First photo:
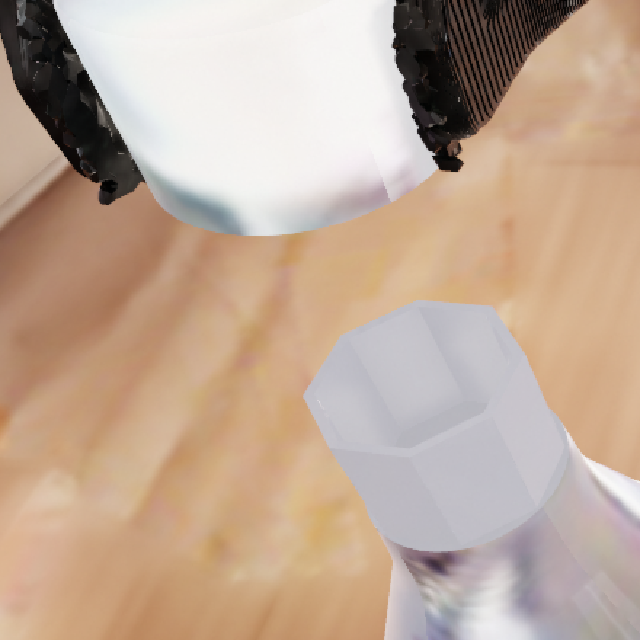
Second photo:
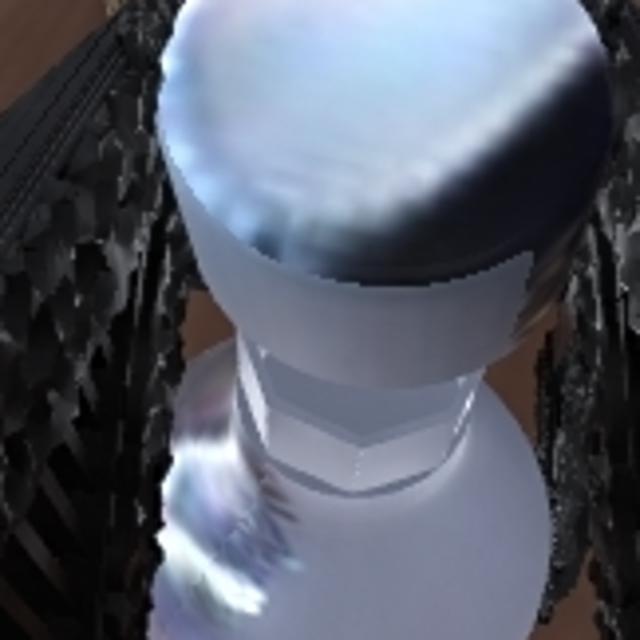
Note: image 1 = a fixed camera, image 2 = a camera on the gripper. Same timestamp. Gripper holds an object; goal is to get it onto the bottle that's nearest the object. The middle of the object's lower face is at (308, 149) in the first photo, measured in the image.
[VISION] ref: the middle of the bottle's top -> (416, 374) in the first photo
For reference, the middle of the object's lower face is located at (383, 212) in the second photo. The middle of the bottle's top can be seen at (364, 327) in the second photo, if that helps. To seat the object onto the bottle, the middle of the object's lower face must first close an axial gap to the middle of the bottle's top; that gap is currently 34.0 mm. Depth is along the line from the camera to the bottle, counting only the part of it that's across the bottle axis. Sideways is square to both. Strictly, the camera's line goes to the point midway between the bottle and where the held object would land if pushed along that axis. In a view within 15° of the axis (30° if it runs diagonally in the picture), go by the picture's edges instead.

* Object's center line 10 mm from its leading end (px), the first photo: (276, 70)
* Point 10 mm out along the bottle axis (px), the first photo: (387, 320)
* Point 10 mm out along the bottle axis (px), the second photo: (369, 291)
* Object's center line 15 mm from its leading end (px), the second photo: (382, 125)
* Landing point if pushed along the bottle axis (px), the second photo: (363, 352)
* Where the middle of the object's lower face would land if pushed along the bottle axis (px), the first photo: (416, 357)
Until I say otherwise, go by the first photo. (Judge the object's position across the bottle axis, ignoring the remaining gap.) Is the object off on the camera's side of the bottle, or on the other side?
the other side
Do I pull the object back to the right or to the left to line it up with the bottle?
left
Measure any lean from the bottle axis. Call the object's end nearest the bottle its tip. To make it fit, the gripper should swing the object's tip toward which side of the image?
Right
